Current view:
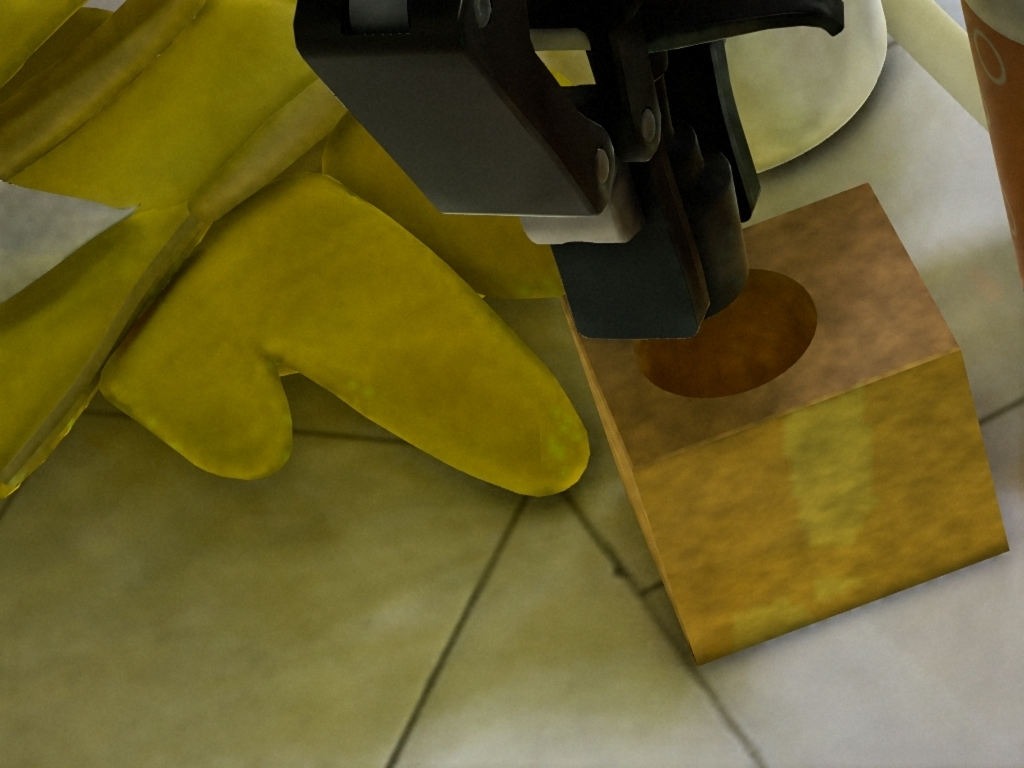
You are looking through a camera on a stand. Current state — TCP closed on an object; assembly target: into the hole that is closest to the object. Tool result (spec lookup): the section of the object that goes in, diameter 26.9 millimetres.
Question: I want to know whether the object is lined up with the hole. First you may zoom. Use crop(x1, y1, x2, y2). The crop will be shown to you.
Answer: crop(390, 40, 870, 520)
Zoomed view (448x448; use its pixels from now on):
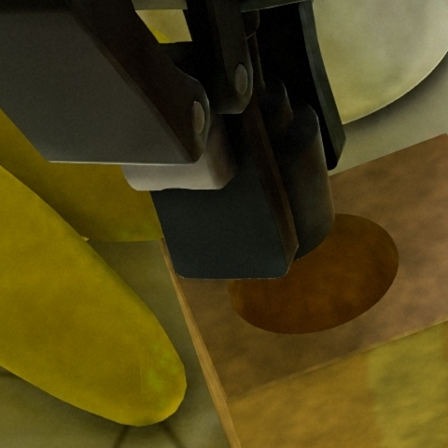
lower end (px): (261, 224)
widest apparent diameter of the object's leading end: 148 px
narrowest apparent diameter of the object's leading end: 92 px
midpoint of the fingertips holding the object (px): (262, 209)
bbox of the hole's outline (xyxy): [227, 213, 398, 334]
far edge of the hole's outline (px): (295, 218)
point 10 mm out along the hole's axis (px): (300, 232)
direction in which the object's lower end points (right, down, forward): [0.18, 0.75, 0.63]
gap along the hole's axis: 16.2 mm
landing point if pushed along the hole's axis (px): (282, 289)
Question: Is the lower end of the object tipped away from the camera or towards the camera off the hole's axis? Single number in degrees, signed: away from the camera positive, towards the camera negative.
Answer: -1
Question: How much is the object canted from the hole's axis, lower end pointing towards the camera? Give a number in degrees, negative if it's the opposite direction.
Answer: +1
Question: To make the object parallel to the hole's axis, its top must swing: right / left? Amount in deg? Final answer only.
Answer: left, 5°
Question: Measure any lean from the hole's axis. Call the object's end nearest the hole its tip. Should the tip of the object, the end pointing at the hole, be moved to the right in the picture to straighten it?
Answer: Yes
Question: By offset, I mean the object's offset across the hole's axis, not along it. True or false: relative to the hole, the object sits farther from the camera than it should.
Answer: False
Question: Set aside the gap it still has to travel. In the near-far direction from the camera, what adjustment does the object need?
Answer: Move it farther from the camera.
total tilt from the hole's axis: 5°
